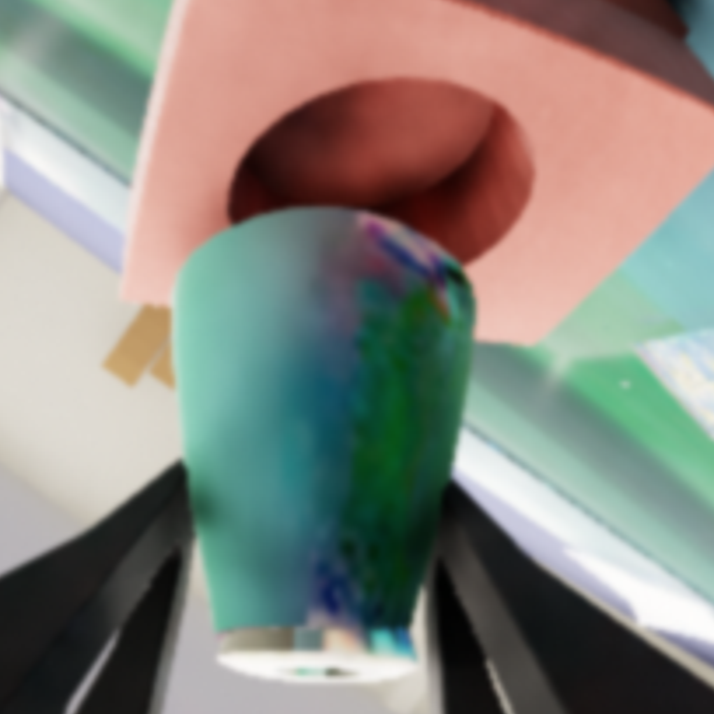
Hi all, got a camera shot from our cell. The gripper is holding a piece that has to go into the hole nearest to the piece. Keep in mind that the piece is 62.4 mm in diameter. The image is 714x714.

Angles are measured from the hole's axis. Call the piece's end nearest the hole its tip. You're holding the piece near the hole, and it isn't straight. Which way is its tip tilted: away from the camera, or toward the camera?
away
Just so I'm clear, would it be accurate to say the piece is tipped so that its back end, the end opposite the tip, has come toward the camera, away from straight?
Yes
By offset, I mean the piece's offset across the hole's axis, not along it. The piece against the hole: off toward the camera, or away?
away
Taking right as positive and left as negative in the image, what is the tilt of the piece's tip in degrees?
7.2°
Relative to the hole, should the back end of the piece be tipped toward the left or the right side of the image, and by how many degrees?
Toward the right side, 7.2 degrees
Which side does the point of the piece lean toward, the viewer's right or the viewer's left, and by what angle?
The viewer's right, 7.2°
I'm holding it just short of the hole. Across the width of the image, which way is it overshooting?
To the left.
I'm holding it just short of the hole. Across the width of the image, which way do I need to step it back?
To the right.
